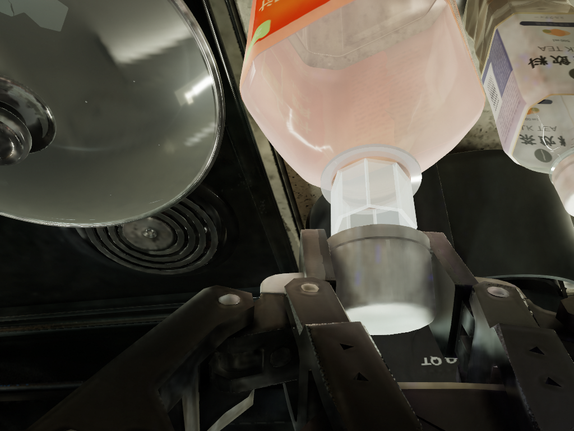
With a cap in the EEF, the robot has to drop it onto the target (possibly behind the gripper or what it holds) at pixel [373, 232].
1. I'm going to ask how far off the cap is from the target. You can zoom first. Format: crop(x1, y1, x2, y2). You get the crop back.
crop(230, 140, 460, 370)
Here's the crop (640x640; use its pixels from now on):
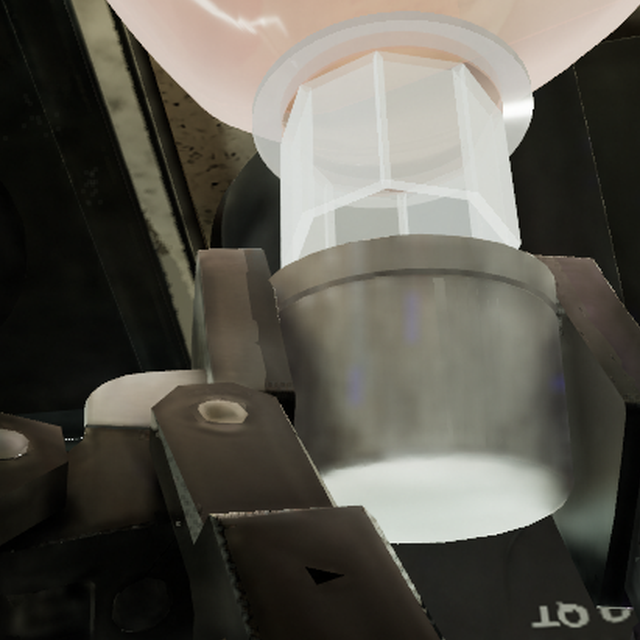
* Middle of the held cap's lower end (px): (403, 295)
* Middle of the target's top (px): (397, 258)
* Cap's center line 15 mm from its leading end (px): (414, 426)
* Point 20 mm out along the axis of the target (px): (409, 408)
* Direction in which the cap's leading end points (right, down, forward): [0.00, -0.88, 0.48]
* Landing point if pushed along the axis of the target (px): (399, 247)
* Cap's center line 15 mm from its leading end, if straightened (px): (412, 412)

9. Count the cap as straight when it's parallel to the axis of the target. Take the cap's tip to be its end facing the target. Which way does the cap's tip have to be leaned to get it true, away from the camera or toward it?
Away

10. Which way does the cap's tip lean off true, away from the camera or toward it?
Toward

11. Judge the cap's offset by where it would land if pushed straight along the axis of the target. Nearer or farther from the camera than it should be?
nearer

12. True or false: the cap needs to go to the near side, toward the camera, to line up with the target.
False
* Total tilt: 12.6 deg
